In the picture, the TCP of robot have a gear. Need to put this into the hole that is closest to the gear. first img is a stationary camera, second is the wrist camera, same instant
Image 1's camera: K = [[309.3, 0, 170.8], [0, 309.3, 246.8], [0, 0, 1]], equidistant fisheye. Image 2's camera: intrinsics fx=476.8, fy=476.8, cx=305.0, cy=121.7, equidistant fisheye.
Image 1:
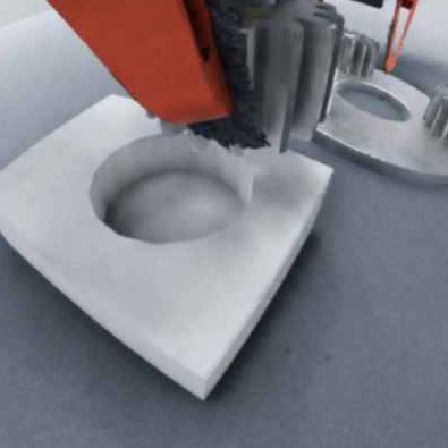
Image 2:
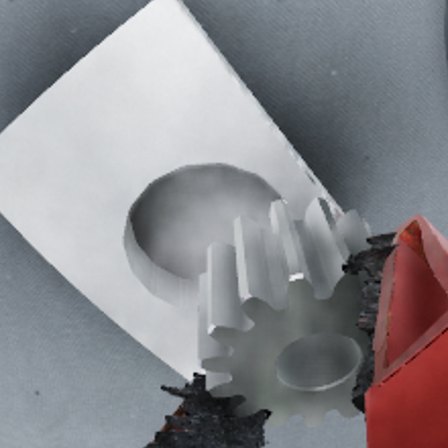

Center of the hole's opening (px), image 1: [169, 176]
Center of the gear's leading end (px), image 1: [235, 100]
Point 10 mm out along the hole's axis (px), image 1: [166, 146]
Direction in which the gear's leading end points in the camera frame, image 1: [0.12, 0.52, 0.85]
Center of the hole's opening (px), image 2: [210, 244]
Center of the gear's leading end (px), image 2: [296, 280]
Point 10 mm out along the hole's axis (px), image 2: [212, 265]
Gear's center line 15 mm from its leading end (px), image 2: [308, 326]
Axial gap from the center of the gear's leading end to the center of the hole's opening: 19 mm
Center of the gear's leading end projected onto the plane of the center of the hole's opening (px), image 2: [280, 238]
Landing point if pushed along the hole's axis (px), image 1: [232, 161]
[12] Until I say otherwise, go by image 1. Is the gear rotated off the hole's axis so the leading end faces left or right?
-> Right
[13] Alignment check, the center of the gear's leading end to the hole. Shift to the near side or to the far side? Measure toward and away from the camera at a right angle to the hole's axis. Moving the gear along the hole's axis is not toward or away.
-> Near side
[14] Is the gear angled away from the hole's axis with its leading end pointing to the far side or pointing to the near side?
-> Far side
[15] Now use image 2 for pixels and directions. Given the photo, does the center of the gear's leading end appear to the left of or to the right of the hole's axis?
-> Right
